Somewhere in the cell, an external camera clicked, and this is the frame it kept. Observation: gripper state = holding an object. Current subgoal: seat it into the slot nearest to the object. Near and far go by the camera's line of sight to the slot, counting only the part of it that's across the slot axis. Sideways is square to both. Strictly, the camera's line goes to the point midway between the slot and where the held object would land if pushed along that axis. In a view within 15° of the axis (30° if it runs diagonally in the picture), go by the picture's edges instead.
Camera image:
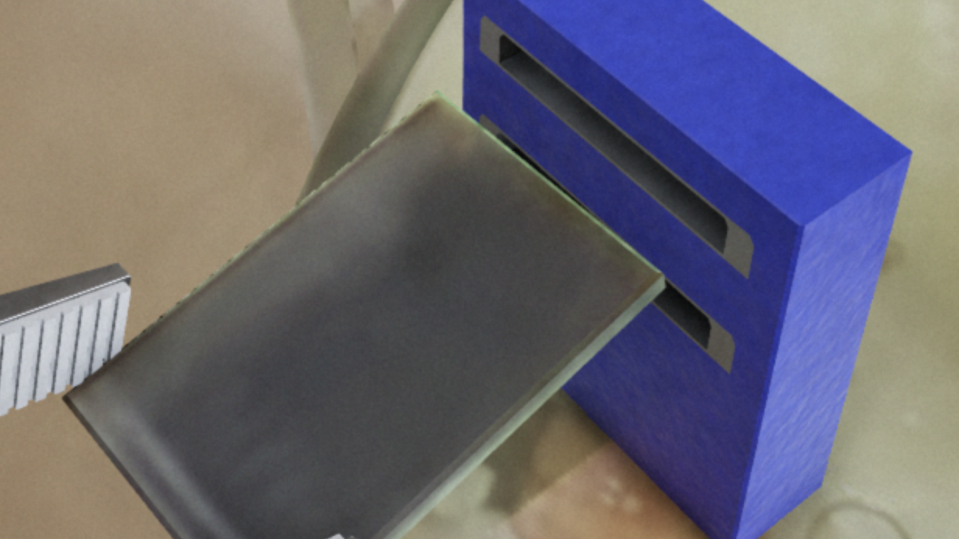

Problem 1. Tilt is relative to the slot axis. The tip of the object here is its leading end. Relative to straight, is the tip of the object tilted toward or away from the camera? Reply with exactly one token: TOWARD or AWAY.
TOWARD
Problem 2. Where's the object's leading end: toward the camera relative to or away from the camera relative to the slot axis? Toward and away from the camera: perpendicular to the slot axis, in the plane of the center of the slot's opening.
away
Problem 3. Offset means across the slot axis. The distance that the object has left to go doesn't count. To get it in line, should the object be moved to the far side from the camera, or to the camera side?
To the camera side, 1.7 mm.
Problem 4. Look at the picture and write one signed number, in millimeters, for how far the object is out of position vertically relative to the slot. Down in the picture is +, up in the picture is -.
+1.7 mm
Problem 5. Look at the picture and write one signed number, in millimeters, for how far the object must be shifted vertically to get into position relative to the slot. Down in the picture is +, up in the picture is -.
-1.7 mm
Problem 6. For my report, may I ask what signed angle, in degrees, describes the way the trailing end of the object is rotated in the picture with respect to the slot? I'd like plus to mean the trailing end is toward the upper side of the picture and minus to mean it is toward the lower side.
-10°
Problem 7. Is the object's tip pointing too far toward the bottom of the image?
No
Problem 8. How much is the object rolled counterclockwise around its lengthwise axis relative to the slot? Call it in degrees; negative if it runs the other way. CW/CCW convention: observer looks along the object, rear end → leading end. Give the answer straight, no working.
-1
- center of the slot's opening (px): (605, 136)
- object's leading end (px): (544, 181)
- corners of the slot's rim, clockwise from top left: (499, 31), (729, 221), (723, 254), (498, 63)
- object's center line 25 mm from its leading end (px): (459, 256)
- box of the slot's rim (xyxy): [498, 31, 729, 254]
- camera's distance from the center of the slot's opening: 34.2 cm
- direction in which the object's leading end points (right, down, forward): [0.73, -0.58, 0.36]
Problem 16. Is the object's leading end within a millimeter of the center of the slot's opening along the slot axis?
no
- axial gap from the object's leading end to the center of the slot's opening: 17.7 mm
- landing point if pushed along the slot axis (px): (606, 145)
